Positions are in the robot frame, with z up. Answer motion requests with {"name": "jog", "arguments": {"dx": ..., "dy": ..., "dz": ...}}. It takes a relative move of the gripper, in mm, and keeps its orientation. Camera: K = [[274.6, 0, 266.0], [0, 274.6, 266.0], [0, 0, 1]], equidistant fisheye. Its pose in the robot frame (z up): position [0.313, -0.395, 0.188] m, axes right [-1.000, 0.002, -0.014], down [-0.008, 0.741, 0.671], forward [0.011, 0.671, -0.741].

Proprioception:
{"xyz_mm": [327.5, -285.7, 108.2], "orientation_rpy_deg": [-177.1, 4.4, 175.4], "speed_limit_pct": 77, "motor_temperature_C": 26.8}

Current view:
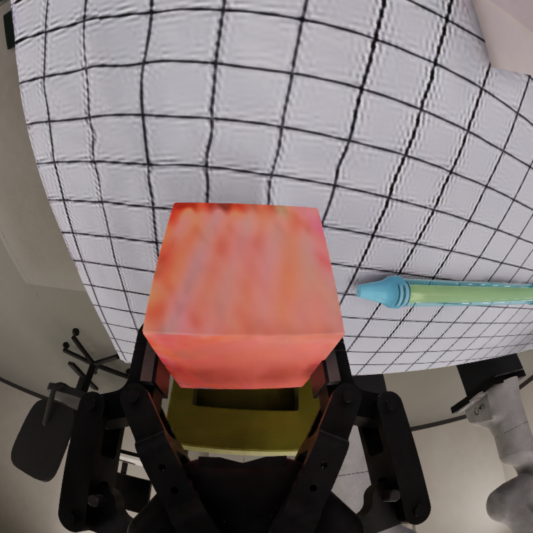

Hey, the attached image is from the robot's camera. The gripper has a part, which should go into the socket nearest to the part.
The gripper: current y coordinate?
-285.7

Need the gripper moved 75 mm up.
{"name": "jog", "arguments": {"dx": 0.0, "dy": 0.0, "dz": 75.0}}

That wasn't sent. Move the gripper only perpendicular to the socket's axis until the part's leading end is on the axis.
{"name": "jog", "arguments": {"dx": -5.2, "dy": 0.4, "dz": -0.4}}
